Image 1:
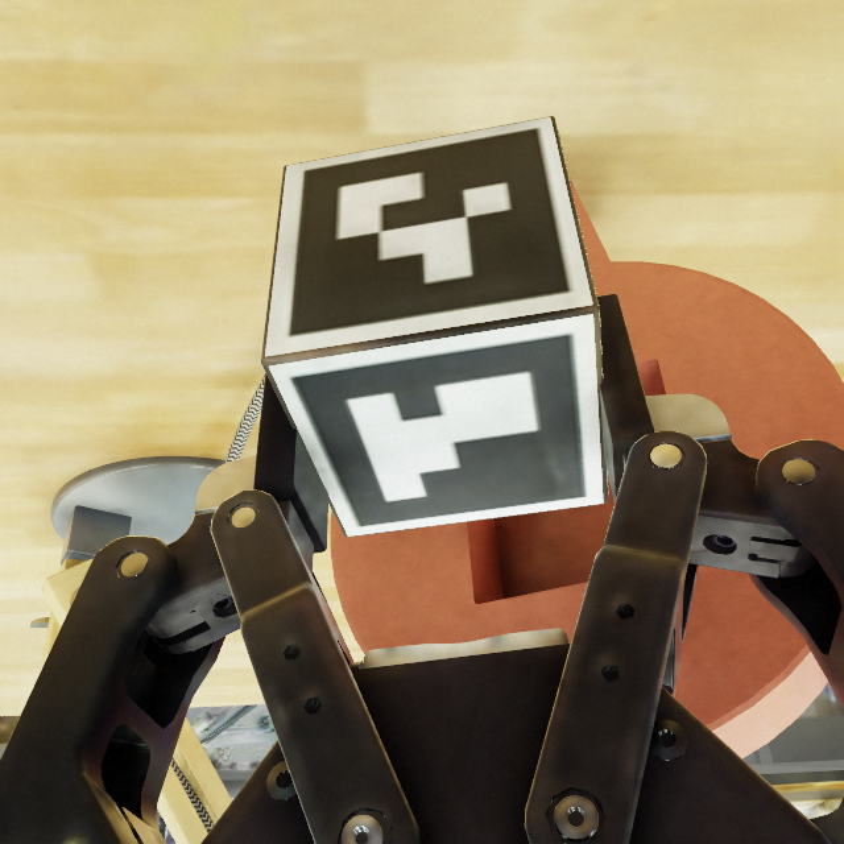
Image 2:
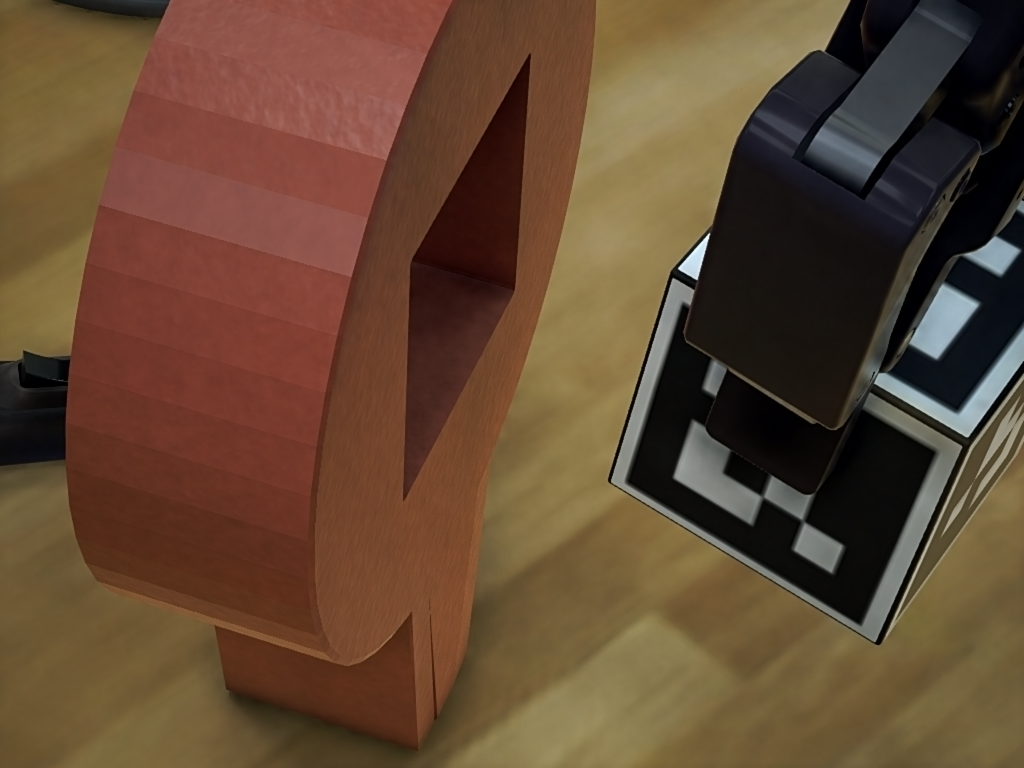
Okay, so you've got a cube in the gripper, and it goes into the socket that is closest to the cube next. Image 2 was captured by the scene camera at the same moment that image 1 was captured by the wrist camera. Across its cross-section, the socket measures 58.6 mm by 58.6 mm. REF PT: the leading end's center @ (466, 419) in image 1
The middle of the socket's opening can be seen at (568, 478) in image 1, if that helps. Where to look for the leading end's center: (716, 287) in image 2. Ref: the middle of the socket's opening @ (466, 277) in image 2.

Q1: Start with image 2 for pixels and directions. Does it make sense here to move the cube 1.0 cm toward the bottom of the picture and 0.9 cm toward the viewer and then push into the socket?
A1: Not yet. Swing the cube's rear end 14° toward the top of the picture and 4° away from the viewer, pivoting on its leading end. Then make that move, and guide it straight in.
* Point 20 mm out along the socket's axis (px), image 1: (547, 443)
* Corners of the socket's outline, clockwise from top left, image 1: (456, 413), (657, 358), (706, 557), (474, 604)
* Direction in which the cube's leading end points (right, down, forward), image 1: [0.19, 0.62, 0.76]
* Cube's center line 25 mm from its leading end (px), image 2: (838, 358)
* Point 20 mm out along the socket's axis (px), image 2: (574, 308)
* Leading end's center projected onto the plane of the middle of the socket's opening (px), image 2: (493, 224)
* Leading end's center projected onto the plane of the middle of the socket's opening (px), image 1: (520, 493)
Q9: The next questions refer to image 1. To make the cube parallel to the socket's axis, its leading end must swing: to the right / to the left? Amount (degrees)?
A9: 12° right
